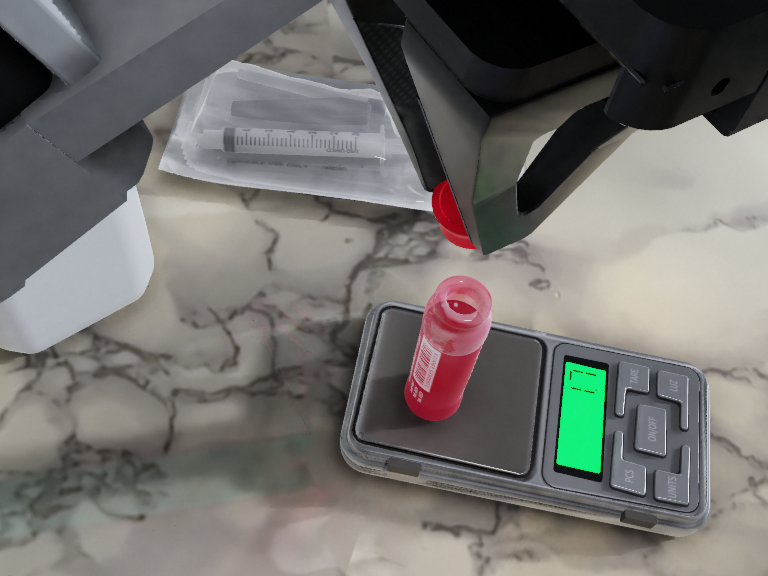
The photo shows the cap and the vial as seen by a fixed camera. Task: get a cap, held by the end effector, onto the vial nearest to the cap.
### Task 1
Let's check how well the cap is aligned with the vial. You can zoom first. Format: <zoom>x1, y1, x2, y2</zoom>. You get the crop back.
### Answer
<zoom>310, 110, 540, 340</zoom>
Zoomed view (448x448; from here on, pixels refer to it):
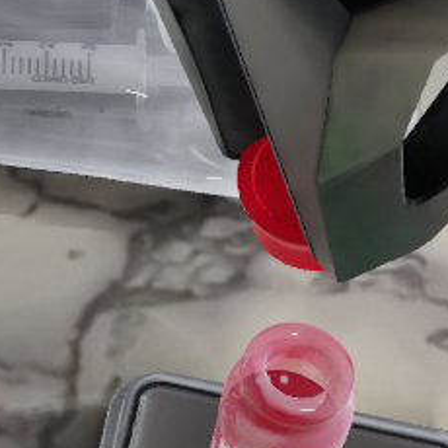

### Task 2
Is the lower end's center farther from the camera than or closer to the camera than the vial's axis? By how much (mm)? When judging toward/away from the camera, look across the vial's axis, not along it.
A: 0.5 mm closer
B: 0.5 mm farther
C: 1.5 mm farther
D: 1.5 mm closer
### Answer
D

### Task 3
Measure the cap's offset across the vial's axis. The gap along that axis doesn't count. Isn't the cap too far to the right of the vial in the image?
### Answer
No

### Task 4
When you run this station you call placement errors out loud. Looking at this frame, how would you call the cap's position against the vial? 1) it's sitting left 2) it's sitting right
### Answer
1

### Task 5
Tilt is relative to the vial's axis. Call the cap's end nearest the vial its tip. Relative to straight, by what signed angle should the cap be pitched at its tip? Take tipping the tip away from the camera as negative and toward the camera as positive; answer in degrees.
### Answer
+10°

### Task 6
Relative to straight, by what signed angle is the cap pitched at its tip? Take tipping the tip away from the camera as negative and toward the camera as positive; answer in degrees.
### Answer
-10°

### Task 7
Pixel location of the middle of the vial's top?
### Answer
(299, 366)

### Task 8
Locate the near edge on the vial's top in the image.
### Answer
(285, 413)

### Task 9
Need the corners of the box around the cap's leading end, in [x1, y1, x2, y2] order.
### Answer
[250, 154, 386, 272]

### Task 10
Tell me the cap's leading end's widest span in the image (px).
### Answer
136 px

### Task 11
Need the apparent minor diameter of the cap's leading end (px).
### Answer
117 px

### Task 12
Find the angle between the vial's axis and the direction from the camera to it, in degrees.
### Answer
33 deg

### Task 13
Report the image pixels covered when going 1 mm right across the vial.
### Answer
7.3

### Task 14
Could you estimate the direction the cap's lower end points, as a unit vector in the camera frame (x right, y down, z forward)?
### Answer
[0.12, 0.43, 0.90]

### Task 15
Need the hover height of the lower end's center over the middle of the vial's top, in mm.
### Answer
35.3 mm

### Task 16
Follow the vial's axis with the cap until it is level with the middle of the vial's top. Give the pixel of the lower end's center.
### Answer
(272, 368)
